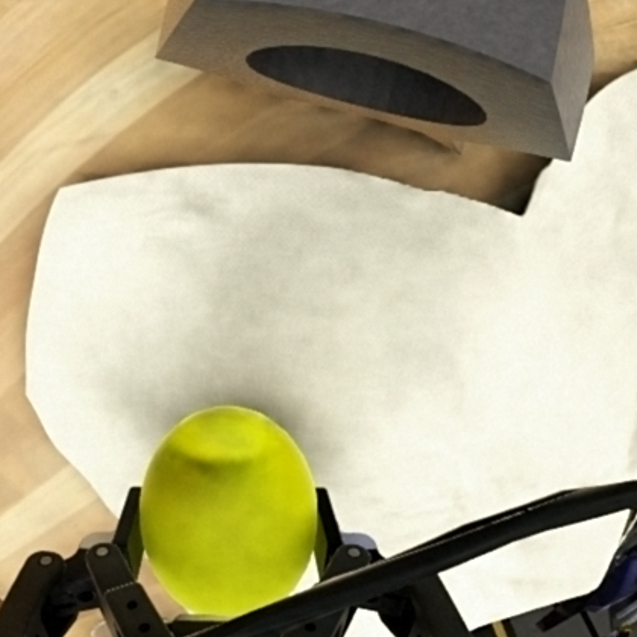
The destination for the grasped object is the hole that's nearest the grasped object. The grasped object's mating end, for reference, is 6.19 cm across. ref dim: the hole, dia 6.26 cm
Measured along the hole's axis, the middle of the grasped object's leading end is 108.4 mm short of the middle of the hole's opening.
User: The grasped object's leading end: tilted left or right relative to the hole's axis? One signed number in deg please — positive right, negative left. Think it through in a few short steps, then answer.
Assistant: Leading end at (225, 420)
50 mm back along its center line: (228, 518)
If it were straight, that would be at (206, 526)
The difference has a component of 20.3 px right
At about 2.5 px/mm, that's 20.3 / 2.5 = 8.1 mm
Its back end leans asin(8.1 / 50) = 9° that way, so its leading end points left
=> -9
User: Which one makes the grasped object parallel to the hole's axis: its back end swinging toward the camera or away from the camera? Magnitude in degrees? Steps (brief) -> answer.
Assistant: Leading end at (225, 420)
50 mm back along its center line: (228, 518)
If it were straight, that would be at (206, 526)
The difference has a component of 10.9 px away from the camera
At about 1.75 px/mm, that's 10.9 / 1.75 = 6.2 mm
Its back end leans asin(6.2 / 50) = 7° that way, so its leading end points toward the camera
=> Toward, 7 degrees
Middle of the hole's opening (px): (366, 87)
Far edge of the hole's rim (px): (355, 105)
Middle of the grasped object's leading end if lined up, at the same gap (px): (279, 434)
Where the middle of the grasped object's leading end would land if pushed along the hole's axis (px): (296, 71)
